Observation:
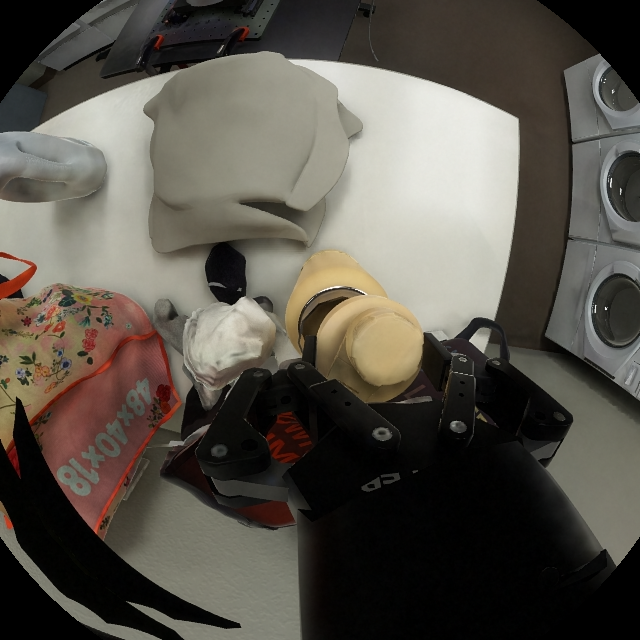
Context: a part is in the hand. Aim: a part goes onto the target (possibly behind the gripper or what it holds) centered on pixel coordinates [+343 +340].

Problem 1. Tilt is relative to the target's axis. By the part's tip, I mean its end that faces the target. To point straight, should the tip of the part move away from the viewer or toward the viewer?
toward
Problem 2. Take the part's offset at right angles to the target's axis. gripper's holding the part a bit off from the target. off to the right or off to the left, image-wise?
to the right
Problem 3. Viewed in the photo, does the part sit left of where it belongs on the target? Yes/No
No
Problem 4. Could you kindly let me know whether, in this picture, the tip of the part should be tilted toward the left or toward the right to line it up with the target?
The tip should be tilted toward the right.
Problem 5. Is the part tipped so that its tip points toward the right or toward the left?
Its tip points toward the left.
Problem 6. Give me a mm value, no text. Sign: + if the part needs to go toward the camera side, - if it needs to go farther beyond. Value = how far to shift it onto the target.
5.8
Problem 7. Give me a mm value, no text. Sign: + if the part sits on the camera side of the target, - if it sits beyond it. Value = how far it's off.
-5.8
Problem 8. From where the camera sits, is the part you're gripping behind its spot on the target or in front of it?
Behind
